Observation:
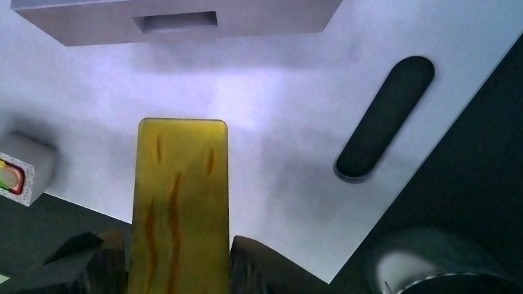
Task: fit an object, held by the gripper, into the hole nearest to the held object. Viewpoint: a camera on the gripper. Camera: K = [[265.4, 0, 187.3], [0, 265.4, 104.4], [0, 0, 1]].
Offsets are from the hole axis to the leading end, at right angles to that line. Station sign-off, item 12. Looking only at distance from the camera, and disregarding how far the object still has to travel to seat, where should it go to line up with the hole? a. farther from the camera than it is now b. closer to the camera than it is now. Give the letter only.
b
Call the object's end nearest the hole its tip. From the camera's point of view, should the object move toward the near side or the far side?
Toward the near side.
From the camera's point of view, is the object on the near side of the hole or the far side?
The far side.
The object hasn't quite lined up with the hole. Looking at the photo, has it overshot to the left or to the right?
It has overshot to the right.
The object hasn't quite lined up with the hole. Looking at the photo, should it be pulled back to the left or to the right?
It should be pulled back to the left.
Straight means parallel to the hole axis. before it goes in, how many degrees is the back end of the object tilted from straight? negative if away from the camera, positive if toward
+2°
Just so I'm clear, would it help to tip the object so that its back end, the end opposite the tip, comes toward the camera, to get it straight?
No
